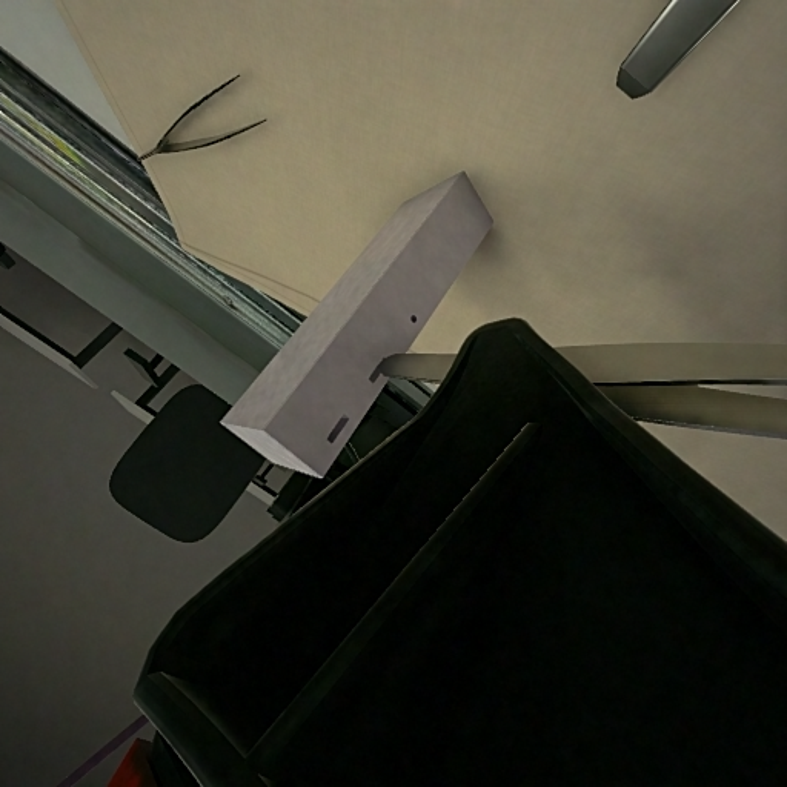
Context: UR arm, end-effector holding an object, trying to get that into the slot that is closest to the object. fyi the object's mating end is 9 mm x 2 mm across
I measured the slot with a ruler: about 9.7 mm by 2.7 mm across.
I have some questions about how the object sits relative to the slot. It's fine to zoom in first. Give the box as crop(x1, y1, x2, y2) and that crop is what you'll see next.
crop(330, 280, 490, 440)
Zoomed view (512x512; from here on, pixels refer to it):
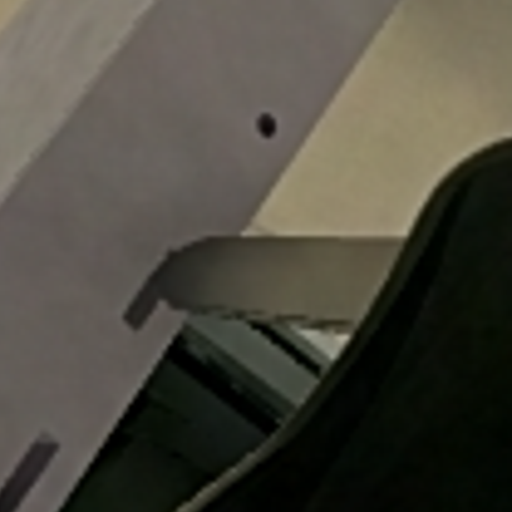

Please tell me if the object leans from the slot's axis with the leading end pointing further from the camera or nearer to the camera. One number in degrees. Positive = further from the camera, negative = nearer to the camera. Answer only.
2

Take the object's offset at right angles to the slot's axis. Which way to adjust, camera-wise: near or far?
Far.

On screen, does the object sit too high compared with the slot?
Yes

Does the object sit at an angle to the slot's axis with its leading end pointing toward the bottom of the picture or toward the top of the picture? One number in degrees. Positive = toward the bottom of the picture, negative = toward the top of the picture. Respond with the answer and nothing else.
-5

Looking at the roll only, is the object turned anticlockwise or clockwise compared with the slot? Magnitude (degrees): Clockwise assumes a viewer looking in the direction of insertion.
1° clockwise

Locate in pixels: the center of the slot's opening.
(153, 289)

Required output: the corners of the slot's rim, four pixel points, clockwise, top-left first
(170, 245), (186, 263), (137, 335), (119, 317)

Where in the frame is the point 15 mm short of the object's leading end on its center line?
(264, 278)

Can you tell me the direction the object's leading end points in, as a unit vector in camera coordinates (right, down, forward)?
[-0.60, -0.10, 0.79]

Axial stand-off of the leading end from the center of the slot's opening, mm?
5.7 mm

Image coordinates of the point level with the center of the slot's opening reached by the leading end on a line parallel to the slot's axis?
(130, 273)
